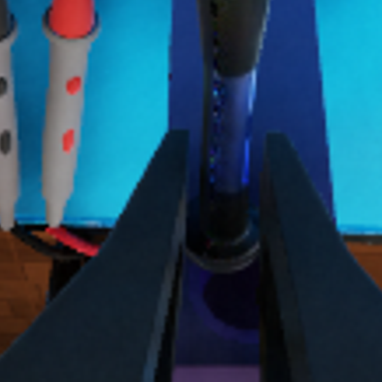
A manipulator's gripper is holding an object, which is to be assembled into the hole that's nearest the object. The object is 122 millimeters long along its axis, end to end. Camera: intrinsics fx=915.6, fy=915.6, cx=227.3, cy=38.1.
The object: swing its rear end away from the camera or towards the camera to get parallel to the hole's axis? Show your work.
Leading end at x=221, y=239
30 mm back along its center line: x=226, y=105
If it were straight, that would be at x=225, y=137
The difference has a component of 34.9 px away from the camera
At about 6.23 px/mm, that's 34.9 / 6.23 = 5.6 mm
Its rear end leans asin(5.6 / 30) = 11° that way, so its leading end points towards the camera
=> Towards
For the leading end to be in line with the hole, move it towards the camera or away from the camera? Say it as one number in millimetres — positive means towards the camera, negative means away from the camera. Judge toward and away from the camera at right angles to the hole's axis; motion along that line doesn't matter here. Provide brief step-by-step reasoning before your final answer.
Leading end at x=221, y=239, hole at x=249, y=280
Gap along the axis ≈ 11.4 mm
Pushed straight in, it lands at x=220, y=270
Its miss has a component of 8.4 px away from the camera
Scale that way ≈ 5.63 px/mm
Offset = 8.4 / 5.63 = 1.5 mm
=> 1.5
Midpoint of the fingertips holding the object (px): x=225, y=156
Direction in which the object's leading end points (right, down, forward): [-0.03, 0.76, 0.65]
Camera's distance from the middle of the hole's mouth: 15.8 cm
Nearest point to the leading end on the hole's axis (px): x=252, y=250
